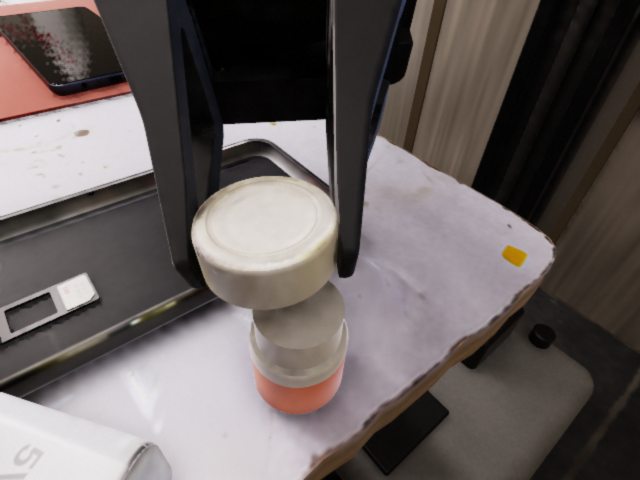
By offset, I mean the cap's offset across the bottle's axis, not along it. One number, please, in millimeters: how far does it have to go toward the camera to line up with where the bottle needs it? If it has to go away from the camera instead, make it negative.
+2.6 mm
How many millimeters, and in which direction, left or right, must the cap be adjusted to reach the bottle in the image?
6.6 mm, right
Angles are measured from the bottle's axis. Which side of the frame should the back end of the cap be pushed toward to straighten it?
Right
